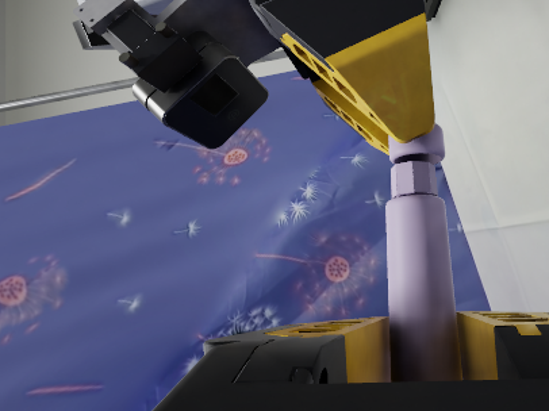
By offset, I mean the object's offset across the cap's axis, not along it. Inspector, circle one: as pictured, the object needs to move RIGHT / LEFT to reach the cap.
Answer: Right

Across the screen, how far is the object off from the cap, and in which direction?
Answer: 2 mm to the left
